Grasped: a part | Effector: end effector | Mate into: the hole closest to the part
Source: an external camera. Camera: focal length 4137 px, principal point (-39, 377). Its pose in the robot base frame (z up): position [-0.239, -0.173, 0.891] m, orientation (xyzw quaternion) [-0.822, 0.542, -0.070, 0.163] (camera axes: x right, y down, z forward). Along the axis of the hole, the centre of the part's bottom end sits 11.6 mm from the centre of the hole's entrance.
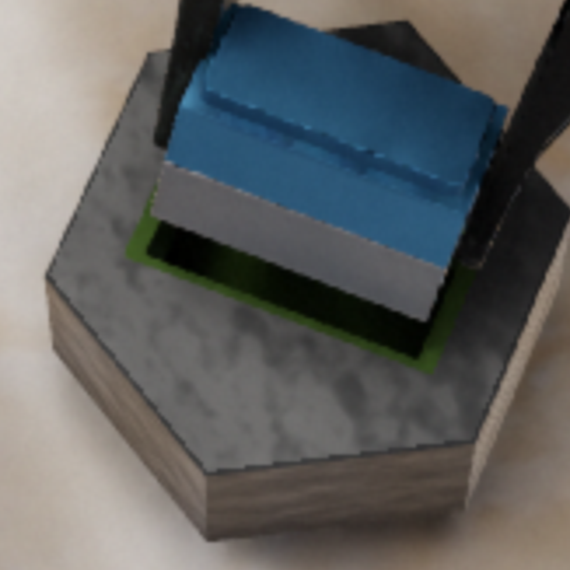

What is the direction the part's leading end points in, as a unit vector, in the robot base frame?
[-0.31, 0.07, -0.95]
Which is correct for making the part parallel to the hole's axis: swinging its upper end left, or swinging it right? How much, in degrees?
left, 10°
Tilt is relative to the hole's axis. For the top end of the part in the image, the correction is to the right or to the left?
left
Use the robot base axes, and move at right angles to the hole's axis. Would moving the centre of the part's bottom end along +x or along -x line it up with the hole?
-x
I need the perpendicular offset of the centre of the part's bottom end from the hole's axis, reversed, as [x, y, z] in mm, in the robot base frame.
[-1.5, -0.5, 0.0]
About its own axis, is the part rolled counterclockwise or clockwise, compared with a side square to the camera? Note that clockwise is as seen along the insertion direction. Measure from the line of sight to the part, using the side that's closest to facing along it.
clockwise
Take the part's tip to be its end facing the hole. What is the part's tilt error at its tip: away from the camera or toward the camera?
The tip is off by 16° toward the camera.
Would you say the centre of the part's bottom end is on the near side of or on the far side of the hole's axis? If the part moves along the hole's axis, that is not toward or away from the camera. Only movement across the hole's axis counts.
far side
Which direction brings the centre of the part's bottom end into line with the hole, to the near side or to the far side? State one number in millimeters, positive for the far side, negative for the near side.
-1.6
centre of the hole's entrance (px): (308, 243)
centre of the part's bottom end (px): (310, 216)
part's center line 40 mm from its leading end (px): (347, 101)
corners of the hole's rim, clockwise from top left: (201, 128), (473, 231), (417, 359), (144, 254)
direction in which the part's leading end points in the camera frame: [-0.13, 0.57, 0.81]
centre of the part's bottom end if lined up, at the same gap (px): (309, 223)
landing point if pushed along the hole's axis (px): (309, 236)
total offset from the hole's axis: 1.6 mm
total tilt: 18°
